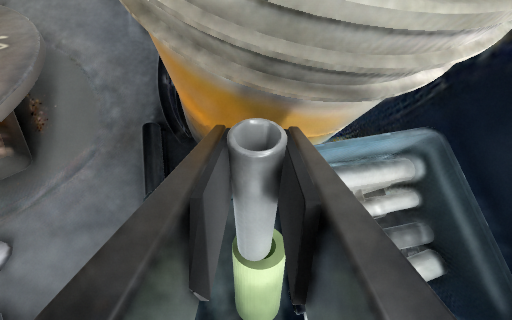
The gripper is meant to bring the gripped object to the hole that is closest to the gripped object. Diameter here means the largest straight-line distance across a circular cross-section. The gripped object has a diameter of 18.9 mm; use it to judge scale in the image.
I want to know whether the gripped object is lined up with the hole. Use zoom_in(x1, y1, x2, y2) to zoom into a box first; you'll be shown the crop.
zoom_in(160, 130, 340, 310)
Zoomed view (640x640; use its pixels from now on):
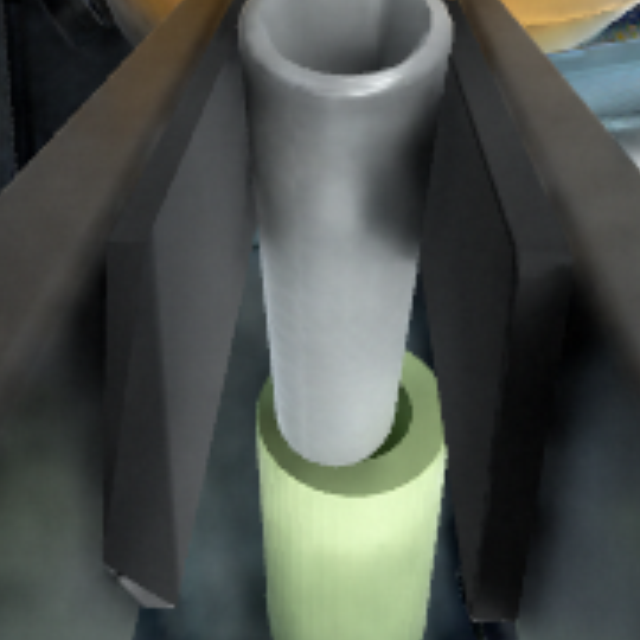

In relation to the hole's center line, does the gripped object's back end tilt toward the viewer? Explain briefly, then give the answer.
Leading end at (335, 407)
50 mm back along its center line: (339, 223)
If it were straight, that would be at (338, 148)
The difference has a component of 63.4 px toward the viewer
At about 4.92 px/mm, that's 63.4 / 4.92 = 12.9 mm
Its back end leans asin(12.9 / 50) = 15° that way, so its leading end points away from the viewer
Final answer: Yes

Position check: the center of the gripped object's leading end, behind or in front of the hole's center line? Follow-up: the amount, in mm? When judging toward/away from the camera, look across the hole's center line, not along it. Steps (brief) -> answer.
Leading end at (335, 407), hole at (353, 408)
Gap along the axis ≈ 5.2 mm
Pushed straight in, it lands at (334, 428)
Its miss has a component of 20.6 px toward the viewer
Scale that way ≈ 5.12 px/mm
Offset = 20.6 / 5.12 = 4.0 mm
Final answer: 4.0 mm in front

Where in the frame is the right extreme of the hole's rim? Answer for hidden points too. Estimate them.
(412, 409)

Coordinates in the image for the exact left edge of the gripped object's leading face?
(275, 405)

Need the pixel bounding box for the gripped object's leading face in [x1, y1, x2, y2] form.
[275, 352, 394, 468]

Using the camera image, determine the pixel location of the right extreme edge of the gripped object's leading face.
(394, 409)

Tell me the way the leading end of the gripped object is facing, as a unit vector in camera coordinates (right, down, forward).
[-0.02, 0.69, 0.72]

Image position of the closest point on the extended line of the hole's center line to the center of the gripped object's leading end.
(353, 387)
